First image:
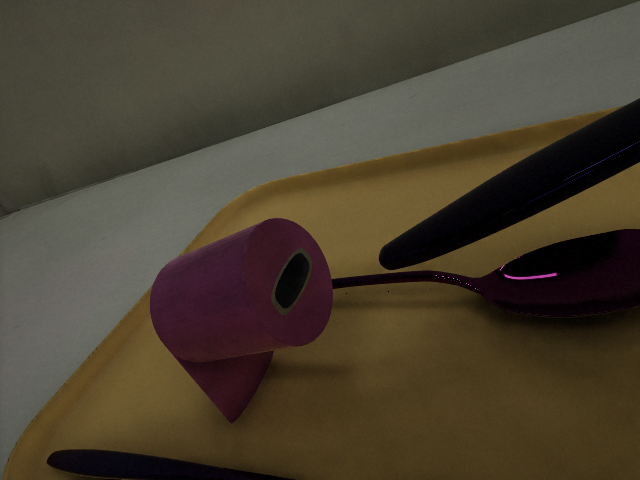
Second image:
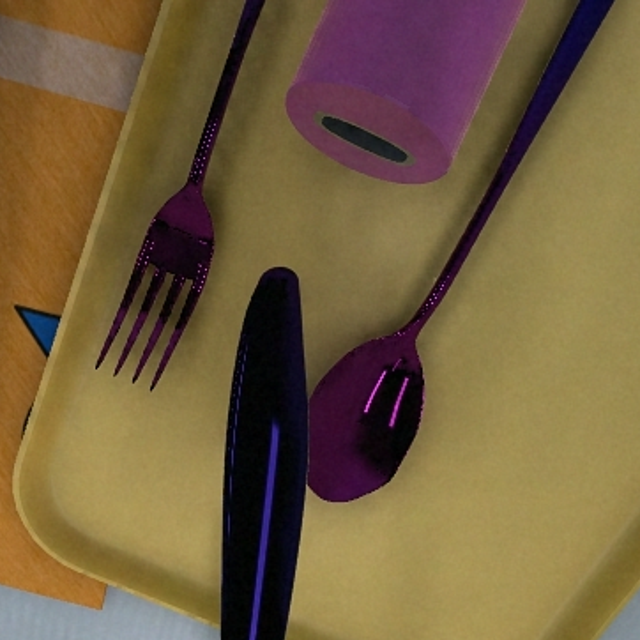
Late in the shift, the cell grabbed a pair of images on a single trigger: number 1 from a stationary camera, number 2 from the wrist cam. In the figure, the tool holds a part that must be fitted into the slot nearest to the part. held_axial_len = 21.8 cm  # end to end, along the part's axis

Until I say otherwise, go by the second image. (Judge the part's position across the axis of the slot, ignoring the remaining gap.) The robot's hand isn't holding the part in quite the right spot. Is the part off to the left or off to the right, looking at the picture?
It's off to the left.

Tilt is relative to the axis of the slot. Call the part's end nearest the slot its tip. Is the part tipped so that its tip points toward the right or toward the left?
Its tip points toward the left.

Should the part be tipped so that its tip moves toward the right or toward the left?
Its tip should move toward the right.

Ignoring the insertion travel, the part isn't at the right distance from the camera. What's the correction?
Move it farther from the camera.
